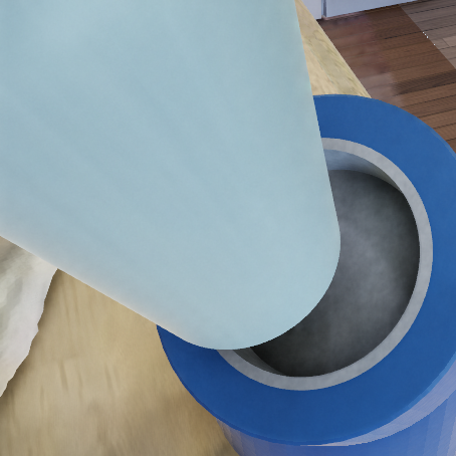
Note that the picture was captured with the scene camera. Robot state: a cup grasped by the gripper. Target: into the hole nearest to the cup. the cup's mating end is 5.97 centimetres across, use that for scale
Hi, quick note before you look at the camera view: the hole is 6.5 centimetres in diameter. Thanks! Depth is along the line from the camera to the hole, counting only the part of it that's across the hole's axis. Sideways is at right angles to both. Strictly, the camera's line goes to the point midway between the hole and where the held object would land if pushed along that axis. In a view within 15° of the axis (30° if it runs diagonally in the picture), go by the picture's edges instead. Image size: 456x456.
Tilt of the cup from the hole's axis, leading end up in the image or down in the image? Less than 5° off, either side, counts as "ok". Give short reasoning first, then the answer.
Leading end at (243, 256)
50 mm back along its center line: (165, 147)
If it were straight, that would be at (137, 200)
The difference has a component of 60.0 px up in the image
At about 4.62 px/mm, that's 60.0 / 4.62 = 13.0 mm
Its back end leans asin(13.0 / 50) = 15° that way, so its leading end points down in the image
Answer: down

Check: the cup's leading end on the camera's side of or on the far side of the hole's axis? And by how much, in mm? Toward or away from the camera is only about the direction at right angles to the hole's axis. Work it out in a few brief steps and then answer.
Leading end at (243, 256), hole at (304, 258)
Gap along the axis ≈ 7.1 mm
Pushed straight in, it lands at (254, 262)
Its miss has a component of 41.4 px away from the camera
Scale that way ≈ 3.14 px/mm
Offset = 41.4 / 3.14 = 13.2 mm
Answer: far side, 13.2 mm

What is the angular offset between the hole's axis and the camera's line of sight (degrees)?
26°

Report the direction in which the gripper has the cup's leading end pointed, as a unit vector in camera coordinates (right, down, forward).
[0.25, 0.50, 0.83]
